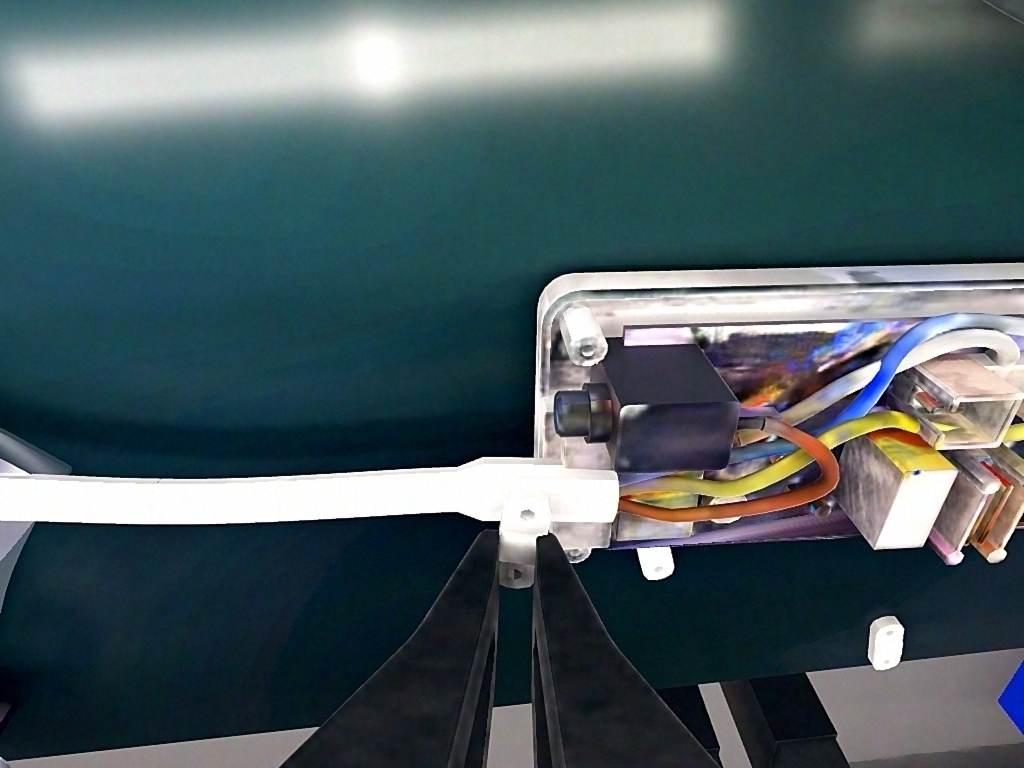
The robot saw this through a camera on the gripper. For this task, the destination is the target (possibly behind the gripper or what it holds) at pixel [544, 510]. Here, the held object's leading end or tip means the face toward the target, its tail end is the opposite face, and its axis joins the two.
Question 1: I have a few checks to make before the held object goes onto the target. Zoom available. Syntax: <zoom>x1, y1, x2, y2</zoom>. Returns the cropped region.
<zoom>300, 380, 620, 700</zoom>
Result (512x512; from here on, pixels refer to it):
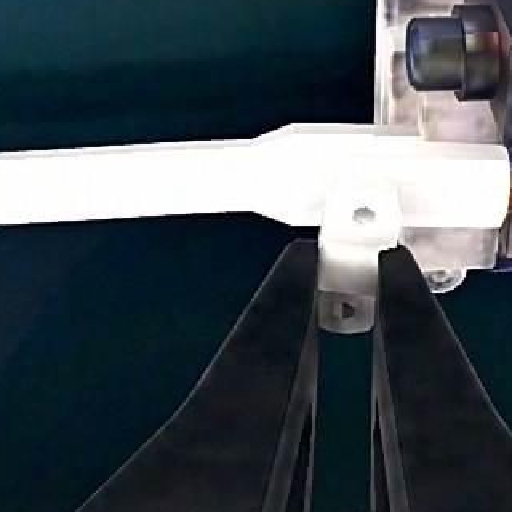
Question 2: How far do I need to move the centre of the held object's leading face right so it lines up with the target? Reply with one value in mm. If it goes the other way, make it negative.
5
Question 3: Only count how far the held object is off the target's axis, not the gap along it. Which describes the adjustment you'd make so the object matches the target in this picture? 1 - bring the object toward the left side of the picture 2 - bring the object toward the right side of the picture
2
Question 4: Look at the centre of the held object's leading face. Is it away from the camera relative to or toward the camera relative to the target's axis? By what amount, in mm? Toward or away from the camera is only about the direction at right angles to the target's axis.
toward, 3 mm
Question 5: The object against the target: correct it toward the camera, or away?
away
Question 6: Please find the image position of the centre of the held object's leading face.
(354, 244)
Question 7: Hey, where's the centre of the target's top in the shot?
(390, 209)
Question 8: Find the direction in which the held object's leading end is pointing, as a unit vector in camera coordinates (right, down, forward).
[0.04, -0.52, 0.85]
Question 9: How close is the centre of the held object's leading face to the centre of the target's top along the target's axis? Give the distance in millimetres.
7 mm
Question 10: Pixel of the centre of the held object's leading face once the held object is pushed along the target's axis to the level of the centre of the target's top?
(348, 198)
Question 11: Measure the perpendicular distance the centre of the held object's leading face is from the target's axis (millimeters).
5 mm
